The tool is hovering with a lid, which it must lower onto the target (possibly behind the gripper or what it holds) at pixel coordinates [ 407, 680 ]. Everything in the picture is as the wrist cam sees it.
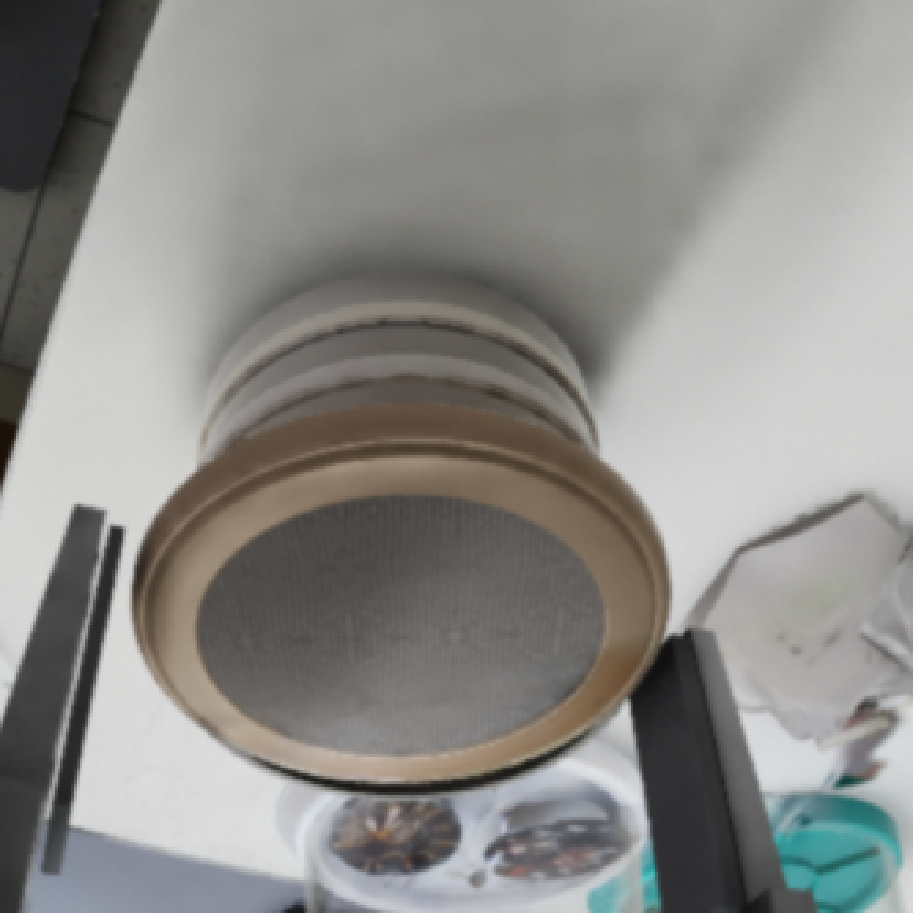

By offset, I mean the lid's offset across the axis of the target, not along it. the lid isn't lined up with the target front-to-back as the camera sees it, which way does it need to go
back, away from the camera

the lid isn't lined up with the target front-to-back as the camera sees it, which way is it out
forward, toward the camera
